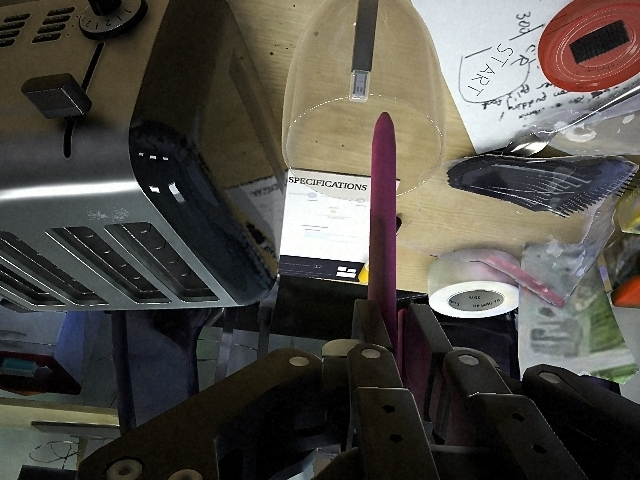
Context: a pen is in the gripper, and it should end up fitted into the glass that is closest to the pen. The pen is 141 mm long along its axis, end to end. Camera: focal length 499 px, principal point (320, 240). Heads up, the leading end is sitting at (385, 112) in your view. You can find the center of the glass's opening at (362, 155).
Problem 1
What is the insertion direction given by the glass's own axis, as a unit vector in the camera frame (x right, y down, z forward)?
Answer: [0.06, -0.86, 0.50]

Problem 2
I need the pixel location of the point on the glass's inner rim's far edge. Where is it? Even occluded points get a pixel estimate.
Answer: (363, 199)

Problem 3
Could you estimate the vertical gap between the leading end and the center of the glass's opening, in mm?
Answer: 2.7

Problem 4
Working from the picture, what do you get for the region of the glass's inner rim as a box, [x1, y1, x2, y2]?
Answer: [286, 97, 440, 199]

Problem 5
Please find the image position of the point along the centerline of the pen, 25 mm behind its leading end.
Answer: (384, 161)

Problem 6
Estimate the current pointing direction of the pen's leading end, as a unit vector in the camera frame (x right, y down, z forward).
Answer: [0.07, -0.90, 0.42]

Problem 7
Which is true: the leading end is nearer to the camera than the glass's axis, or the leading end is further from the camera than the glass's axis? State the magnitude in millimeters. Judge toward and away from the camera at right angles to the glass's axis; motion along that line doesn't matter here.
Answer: 30.9 mm nearer

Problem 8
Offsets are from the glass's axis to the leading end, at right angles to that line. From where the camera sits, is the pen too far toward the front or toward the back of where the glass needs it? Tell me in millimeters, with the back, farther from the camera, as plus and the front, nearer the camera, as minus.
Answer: -30.9 mm

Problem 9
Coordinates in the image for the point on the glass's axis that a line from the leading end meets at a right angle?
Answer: (362, 159)

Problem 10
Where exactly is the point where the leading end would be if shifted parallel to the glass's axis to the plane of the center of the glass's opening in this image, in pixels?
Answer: (384, 107)

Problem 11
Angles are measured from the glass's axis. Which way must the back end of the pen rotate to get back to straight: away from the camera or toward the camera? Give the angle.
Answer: Toward the camera, 5°

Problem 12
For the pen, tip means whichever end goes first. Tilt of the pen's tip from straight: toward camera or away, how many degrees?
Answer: Toward, 5°

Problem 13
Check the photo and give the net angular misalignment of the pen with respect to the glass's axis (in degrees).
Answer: 5
